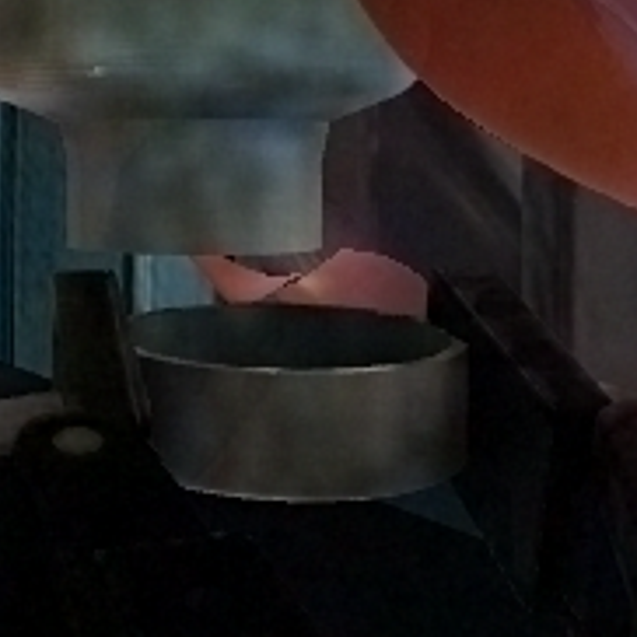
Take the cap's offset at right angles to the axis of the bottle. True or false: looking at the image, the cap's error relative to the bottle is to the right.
True
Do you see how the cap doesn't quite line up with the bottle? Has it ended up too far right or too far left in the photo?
It's ended up too far right.
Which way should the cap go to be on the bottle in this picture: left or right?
left
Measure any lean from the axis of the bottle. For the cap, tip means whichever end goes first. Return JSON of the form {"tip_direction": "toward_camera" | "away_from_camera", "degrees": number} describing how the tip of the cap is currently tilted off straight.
{"tip_direction": "toward_camera", "degrees": 4}
